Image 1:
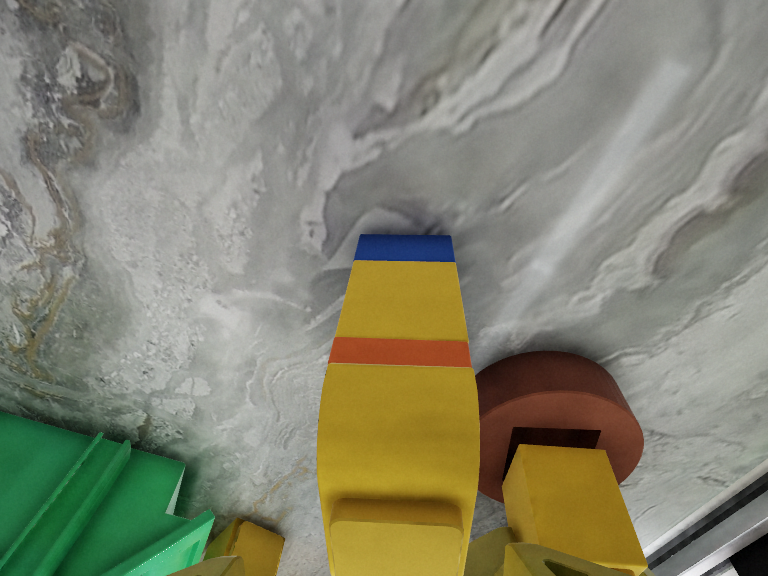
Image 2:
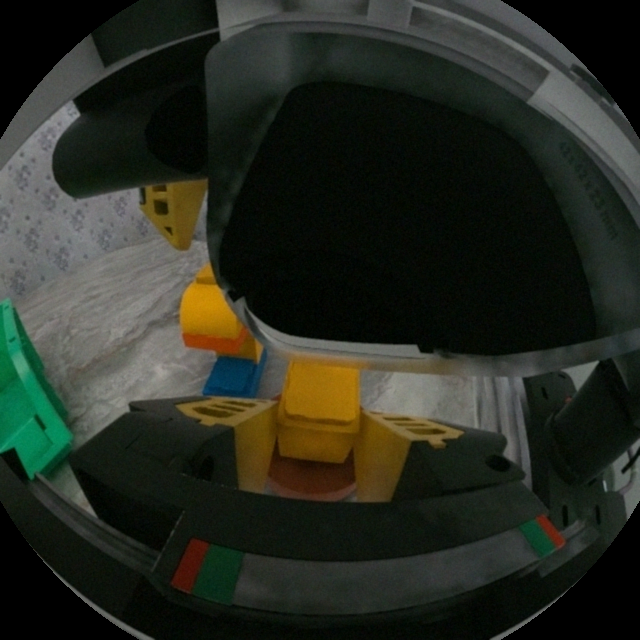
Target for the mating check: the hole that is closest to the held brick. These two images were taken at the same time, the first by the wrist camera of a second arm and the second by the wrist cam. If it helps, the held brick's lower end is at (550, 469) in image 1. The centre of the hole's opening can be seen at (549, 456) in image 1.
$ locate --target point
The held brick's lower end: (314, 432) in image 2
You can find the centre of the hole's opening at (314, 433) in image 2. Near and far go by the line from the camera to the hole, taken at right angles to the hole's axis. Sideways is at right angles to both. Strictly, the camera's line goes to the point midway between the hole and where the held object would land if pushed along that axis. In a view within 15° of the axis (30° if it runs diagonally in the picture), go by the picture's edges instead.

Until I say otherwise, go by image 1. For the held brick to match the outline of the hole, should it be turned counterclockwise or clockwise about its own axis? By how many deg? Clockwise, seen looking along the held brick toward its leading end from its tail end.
3° counterclockwise
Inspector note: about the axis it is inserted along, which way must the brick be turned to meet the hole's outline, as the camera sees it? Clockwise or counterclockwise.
counterclockwise
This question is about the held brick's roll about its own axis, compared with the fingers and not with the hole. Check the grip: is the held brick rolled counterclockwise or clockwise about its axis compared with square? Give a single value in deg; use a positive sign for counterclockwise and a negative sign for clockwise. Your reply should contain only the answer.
-1
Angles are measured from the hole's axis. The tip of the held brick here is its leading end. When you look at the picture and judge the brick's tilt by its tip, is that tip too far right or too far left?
The tip is too far right.
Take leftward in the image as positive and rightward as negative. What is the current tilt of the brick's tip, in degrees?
-2°
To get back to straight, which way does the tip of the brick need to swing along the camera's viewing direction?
Away from the camera
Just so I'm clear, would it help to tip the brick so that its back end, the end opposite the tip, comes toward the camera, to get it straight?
Yes
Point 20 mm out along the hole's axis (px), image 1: (563, 504)
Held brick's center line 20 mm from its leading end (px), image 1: (564, 522)
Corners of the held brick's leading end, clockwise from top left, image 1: (518, 443), (605, 449), (578, 492), (501, 486)
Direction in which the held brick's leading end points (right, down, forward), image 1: [0.05, -0.62, 0.78]
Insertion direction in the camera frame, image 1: [0.06, -0.52, 0.85]
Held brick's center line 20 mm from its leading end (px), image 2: (317, 415)
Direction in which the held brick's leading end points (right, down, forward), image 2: [-0.08, 0.76, 0.65]
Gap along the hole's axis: 4 mm
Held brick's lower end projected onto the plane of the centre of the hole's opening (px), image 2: (314, 436)
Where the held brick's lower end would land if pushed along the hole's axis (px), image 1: (547, 460)
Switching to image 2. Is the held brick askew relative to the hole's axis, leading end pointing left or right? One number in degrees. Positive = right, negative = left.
-1
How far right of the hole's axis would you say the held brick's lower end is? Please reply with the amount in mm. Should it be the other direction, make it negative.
0
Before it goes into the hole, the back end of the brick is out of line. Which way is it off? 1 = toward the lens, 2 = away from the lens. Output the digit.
1
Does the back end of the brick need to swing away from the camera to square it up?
Yes
